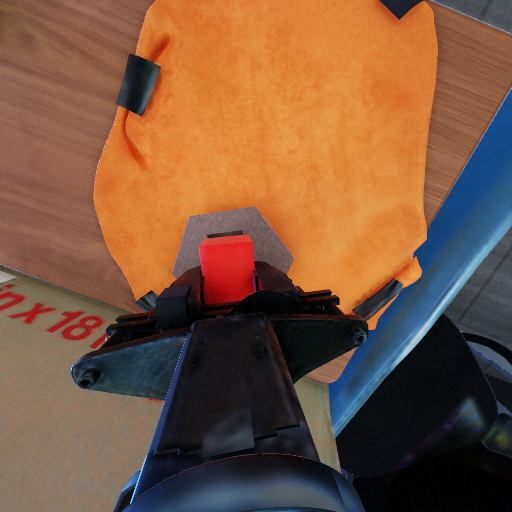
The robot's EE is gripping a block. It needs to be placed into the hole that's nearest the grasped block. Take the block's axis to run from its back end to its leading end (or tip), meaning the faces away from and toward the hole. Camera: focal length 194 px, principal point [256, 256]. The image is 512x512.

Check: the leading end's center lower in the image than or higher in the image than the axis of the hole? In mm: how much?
0.5 mm higher

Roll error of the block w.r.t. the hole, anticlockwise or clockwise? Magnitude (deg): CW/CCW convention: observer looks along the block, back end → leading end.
4° clockwise

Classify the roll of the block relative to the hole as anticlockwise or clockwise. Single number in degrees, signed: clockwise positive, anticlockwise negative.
4

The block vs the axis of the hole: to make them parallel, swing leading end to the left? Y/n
No

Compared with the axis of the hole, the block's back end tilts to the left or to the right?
Right

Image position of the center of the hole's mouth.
[230, 266]

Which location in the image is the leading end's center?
[231, 276]

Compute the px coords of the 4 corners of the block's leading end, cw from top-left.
[205, 238], [248, 234], [254, 310], [216, 315]

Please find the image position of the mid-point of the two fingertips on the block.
[231, 280]

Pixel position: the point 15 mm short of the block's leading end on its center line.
[231, 284]

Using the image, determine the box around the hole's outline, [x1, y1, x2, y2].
[206, 229, 253, 300]

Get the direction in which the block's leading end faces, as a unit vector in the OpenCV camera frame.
[-0.12, -0.23, 0.96]

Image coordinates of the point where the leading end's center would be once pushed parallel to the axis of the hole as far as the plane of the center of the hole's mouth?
[237, 266]
